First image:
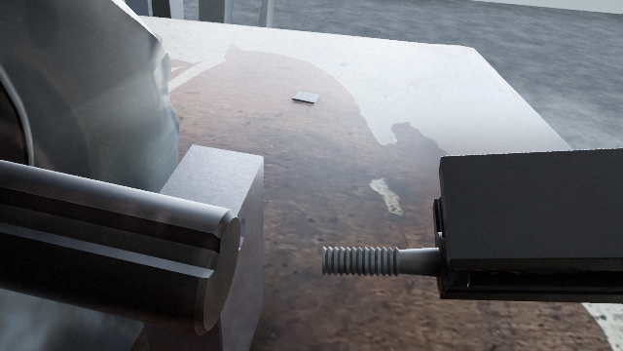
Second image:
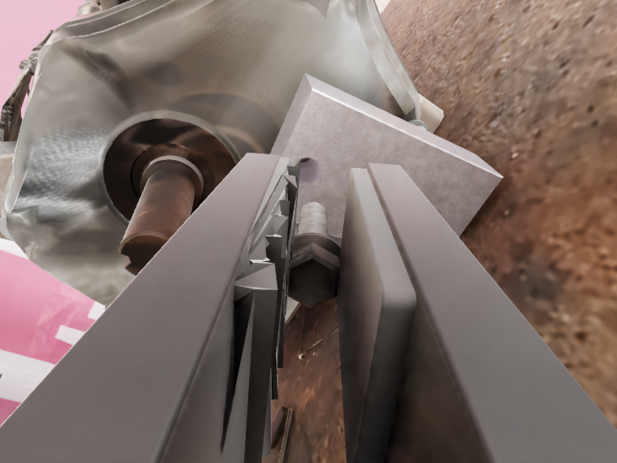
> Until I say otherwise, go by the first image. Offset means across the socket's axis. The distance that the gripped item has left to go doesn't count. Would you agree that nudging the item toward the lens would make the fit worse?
Yes
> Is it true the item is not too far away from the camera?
Yes
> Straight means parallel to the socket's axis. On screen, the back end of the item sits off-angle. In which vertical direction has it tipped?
Up
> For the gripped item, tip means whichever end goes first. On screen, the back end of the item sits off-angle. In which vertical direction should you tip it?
Down
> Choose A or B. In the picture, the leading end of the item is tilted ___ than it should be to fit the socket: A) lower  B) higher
A
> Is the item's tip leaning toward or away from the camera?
It's leaning away from the camera.
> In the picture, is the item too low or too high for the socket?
It's too low in the picture.
